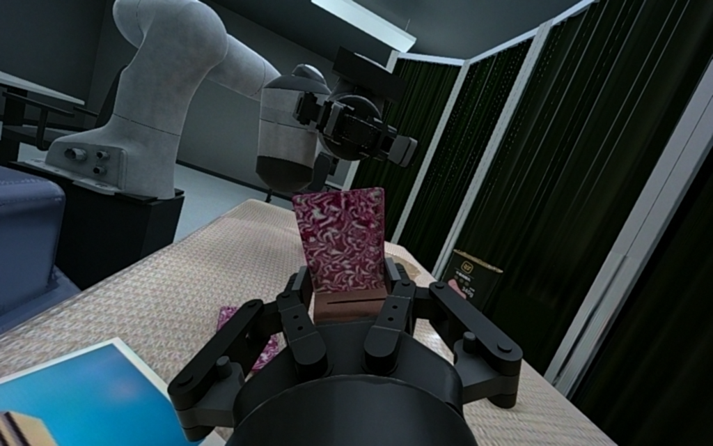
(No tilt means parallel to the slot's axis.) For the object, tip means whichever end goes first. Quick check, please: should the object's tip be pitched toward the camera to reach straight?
No

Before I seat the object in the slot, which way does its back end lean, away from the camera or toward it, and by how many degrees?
Away from the camera, by 8 degrees.

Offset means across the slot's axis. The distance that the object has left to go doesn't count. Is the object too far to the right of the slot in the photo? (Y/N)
N

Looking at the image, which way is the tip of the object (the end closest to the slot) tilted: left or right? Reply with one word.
right

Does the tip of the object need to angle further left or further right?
Further left

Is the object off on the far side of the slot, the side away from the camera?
Yes
